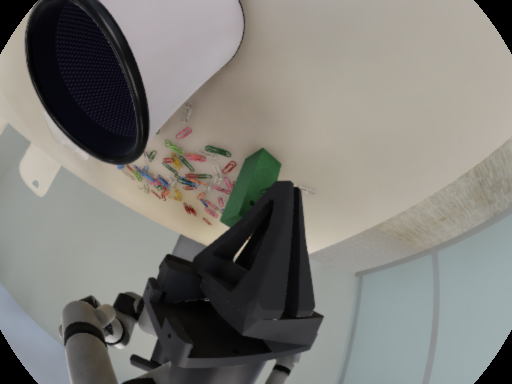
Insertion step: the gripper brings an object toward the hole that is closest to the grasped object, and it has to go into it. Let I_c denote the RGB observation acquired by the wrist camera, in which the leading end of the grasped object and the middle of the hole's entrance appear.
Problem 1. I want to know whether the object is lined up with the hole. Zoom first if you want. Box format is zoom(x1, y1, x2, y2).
zoom(200, 150, 300, 250)
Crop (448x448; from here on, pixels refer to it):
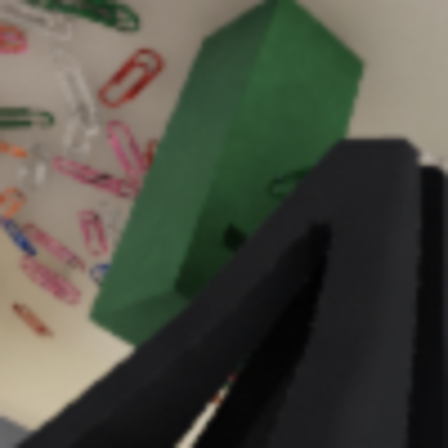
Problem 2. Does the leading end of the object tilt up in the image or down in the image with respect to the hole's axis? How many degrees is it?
Hard to tell from this view: probably between 14° up and 21° down. I'd look again from closer, or from another side.
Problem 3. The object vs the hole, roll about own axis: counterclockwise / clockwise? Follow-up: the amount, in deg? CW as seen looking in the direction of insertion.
Hard to tell from this view: probably between 7° clockwise and 27° counterclockwise. A closer look or another angle would help.
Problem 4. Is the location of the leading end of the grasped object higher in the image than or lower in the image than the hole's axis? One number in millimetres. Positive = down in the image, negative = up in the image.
-6.9
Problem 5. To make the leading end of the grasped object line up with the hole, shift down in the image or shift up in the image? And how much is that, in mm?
6.9 mm down
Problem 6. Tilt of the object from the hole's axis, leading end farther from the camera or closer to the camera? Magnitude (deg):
Unclear from this view: somewhere between 17° closer and 19° farther. A closer look or another angle would help.
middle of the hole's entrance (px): (247, 249)
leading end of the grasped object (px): (273, 194)
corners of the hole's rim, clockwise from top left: (228, 222), (273, 254), (267, 275), (220, 243)
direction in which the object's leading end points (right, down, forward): [-0.70, 0.22, 0.68]
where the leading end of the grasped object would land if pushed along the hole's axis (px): (231, 212)
